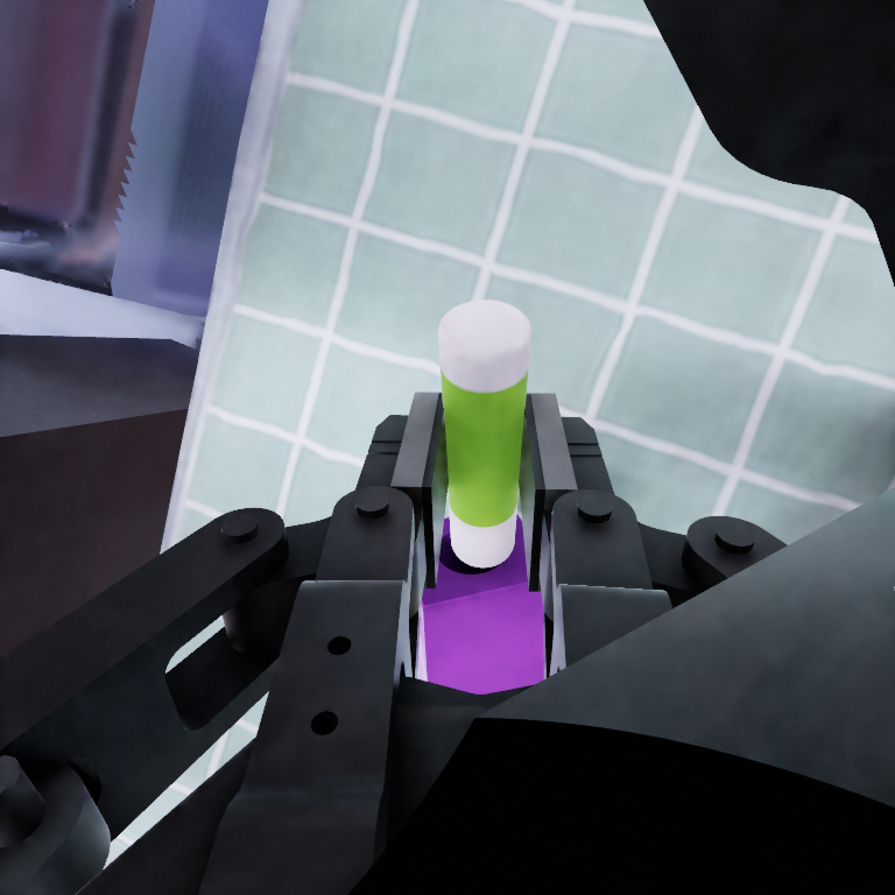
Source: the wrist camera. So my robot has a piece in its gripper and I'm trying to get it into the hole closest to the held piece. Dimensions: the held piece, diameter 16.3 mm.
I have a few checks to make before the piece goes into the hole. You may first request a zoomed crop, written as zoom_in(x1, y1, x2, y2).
zoom_in(330, 280, 700, 650)
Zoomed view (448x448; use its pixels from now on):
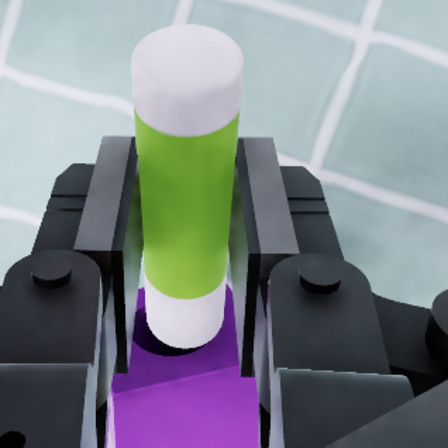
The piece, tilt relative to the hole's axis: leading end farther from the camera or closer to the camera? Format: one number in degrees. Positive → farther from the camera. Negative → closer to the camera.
17
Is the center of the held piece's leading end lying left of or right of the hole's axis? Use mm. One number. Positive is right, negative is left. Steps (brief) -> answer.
Leading end at (184, 316), hole at (170, 326)
Gap along the axis ≈ 3.3 mm
Pushed straight in, it lands at (184, 328)
Its miss has a component of 13.8 px right
Scale that way ≈ 4.62 px/mm
Offset = 13.8 / 4.62 = 3.0 mm
=> 3.0
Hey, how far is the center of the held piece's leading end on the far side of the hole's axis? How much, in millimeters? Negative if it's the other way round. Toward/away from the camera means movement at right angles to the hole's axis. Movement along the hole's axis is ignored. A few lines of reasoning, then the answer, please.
Leading end at (184, 316), hole at (170, 326)
Gap along the axis ≈ 3.3 mm
Pushed straight in, it lands at (184, 328)
Its miss has a component of 1.4 px closer to the camera
Scale that way ≈ 3.08 px/mm
Offset = 1.4 / 3.08 = 0.5 mm
=> -0.5
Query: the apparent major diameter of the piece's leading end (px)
77 px
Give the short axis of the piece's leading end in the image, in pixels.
65 px
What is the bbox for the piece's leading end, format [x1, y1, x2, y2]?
[146, 285, 222, 349]
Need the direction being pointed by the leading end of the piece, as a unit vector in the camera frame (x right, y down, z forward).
[0.04, 0.65, 0.75]
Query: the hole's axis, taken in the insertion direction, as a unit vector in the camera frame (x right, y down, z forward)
[0.02, 0.85, 0.53]
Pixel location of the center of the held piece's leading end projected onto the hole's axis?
(170, 314)
